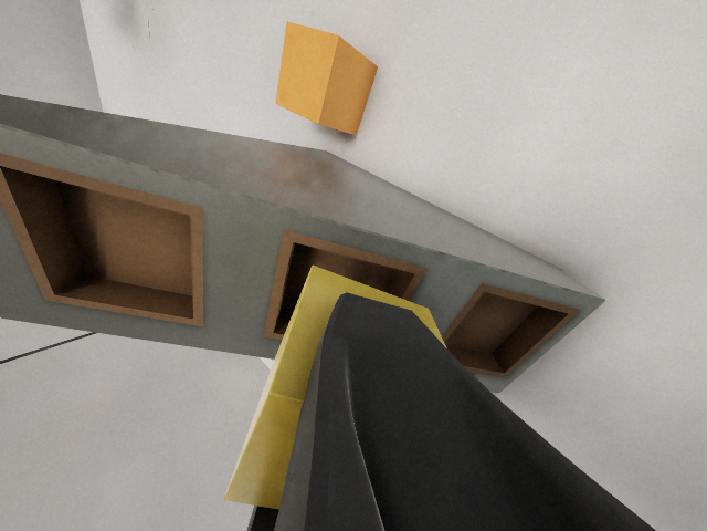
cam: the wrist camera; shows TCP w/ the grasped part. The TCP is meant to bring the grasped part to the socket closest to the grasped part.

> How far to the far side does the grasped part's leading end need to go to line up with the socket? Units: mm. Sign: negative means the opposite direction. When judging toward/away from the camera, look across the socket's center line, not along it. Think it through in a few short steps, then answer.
Leading end at (348, 331), socket at (339, 305)
Gap along the axis ≈ 13.1 mm
Pushed straight in, it lands at (347, 306)
Its miss has a component of 0.9 px to the far side
Scale that way ≈ 1.92 px/mm
Offset = 0.9 / 1.92 = 0.5 mm
Answer: -0.5
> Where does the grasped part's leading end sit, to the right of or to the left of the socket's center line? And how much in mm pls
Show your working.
Leading end at (348, 331), socket at (339, 305)
Gap along the axis ≈ 13.1 mm
Pushed straight in, it lands at (347, 306)
Its miss has a component of 7.9 px right
Scale that way ≈ 2.54 px/mm
Offset = 7.9 / 2.54 = 3.1 mm
Answer: 3.1 mm right
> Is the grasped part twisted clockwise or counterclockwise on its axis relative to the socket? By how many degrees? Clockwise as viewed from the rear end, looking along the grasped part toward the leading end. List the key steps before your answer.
Across its leading end, its midline runs from (292, 313) to (399, 348)
Matched to the socket, that would run from (291, 317) to (401, 345)
So it's rolled about 5° clockwise
Answer: 5 degrees clockwise
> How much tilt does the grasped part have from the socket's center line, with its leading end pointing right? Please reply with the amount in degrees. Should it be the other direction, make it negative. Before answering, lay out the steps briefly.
Leading end at (348, 331)
10 mm back along its center line: (348, 354)
If it were straight, that would be at (349, 356)
The difference has a component of 1.8 px left
At about 3.23 px/mm, that's 1.8 / 3.23 = 0.6 mm
Its rear end leans asin(0.6 / 10) = 3° that way, so its leading end points right
Answer: +3
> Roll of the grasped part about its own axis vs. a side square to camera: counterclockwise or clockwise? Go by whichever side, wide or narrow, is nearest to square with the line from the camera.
Clockwise
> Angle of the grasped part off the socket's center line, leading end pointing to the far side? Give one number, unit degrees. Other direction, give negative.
+5
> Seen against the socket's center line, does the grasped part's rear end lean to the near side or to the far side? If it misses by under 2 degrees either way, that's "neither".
Near side
